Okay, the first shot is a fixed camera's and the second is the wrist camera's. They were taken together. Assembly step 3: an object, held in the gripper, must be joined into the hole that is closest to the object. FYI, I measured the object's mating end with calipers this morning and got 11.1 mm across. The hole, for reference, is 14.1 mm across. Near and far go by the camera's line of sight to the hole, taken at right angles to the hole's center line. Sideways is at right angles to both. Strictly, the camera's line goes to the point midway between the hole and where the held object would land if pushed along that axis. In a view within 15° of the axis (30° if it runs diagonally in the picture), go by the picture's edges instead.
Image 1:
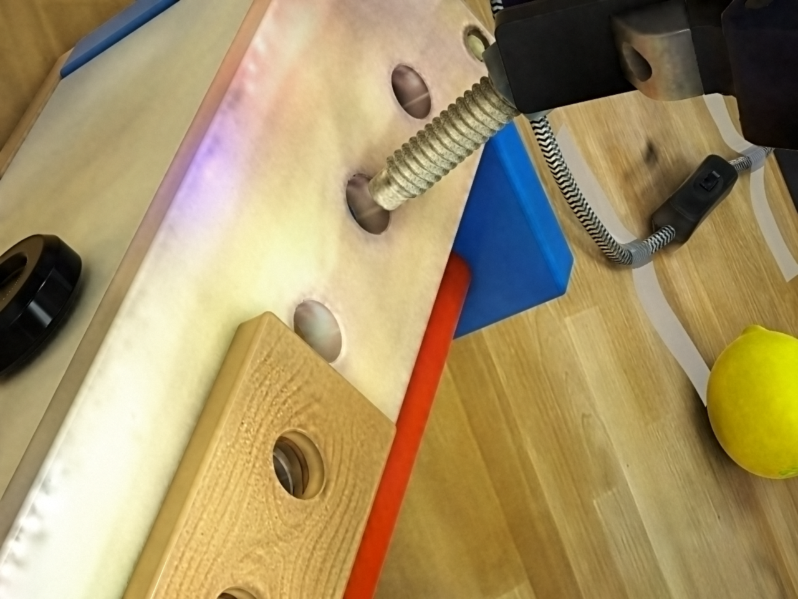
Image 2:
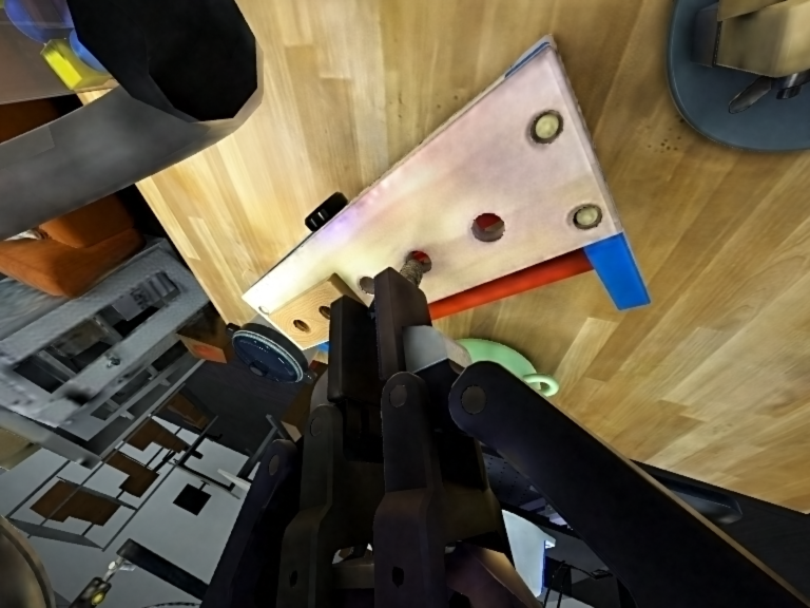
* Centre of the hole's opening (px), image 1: (368, 204)
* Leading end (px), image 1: (380, 196)
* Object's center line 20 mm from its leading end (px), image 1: (442, 144)
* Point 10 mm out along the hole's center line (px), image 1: (400, 188)
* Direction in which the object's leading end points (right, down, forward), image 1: [-0.69, 0.54, 0.48]
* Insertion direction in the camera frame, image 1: [-0.72, 0.32, 0.62]
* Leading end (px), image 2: (415, 266)
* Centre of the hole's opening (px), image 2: (418, 262)
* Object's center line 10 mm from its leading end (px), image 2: (411, 274)
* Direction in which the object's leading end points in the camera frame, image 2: [0.21, -0.49, 0.85]
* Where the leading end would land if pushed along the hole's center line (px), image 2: (417, 261)
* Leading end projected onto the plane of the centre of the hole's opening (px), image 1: (366, 203)
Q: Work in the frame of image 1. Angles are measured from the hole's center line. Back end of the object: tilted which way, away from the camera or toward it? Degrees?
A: Away from the camera, 9°
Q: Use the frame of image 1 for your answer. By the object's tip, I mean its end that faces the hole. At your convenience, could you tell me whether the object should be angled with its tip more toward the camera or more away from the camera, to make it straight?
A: Away
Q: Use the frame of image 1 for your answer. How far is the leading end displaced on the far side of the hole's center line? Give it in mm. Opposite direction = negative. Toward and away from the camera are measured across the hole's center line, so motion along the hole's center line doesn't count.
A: -0.6
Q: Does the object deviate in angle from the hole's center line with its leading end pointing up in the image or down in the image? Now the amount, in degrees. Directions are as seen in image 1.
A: 12 degrees down
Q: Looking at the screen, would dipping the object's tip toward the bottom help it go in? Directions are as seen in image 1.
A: No
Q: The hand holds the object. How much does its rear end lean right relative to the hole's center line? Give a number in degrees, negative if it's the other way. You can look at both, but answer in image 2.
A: 2
